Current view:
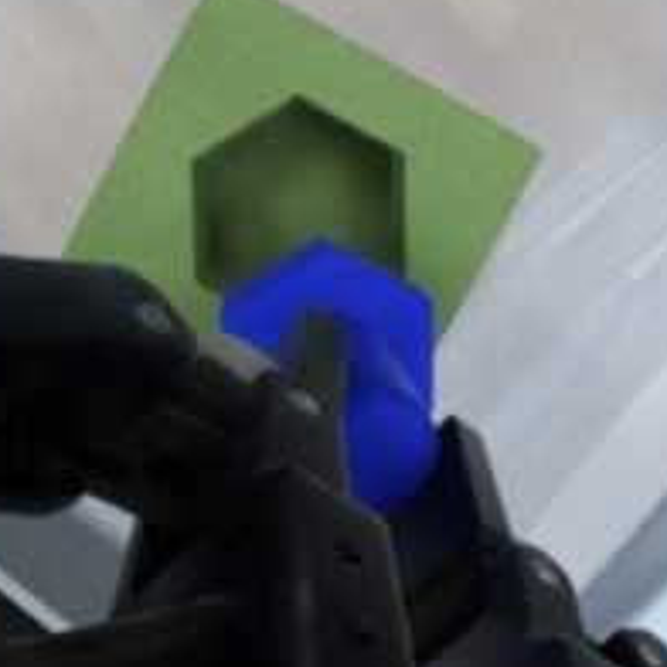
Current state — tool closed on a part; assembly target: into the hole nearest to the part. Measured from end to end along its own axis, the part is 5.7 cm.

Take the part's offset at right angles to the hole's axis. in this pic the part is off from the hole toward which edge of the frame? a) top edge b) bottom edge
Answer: b
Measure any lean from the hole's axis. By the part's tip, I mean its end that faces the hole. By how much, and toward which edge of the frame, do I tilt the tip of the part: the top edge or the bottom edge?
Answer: 3° toward the bottom edge
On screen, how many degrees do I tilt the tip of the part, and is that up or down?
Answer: 3°, down
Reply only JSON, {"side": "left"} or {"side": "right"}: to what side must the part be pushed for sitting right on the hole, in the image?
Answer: {"side": "left"}
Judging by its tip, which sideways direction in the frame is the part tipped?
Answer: Left
